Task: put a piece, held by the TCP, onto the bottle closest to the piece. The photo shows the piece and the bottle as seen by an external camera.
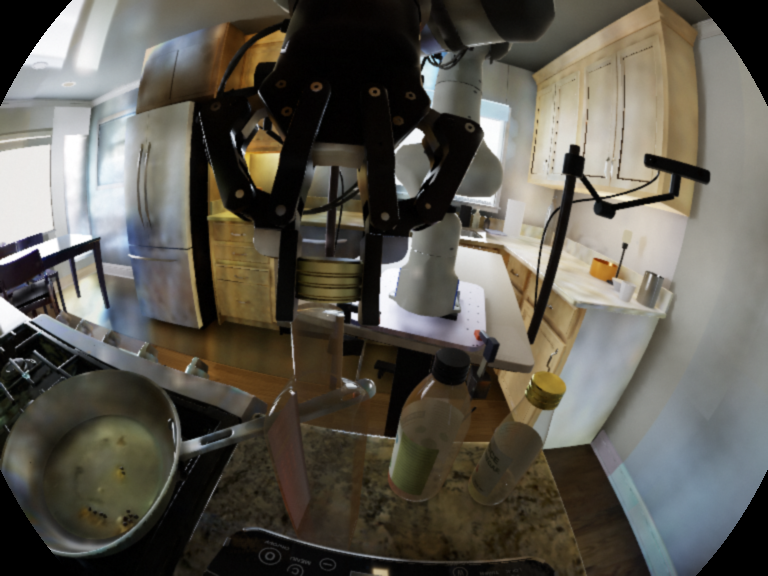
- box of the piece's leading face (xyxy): [292, 290, 363, 303]
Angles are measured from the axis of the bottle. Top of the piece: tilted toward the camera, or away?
Away
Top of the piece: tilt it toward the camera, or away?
Toward
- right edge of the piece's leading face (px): (362, 297)
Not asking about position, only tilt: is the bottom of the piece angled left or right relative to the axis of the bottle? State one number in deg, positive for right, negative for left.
-1.0
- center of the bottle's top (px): (317, 313)
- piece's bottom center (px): (327, 296)
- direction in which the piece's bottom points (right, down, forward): [-0.07, 0.99, 0.14]
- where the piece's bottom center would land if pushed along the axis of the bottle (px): (327, 315)
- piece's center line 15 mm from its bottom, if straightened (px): (329, 263)
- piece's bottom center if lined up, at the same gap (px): (317, 295)
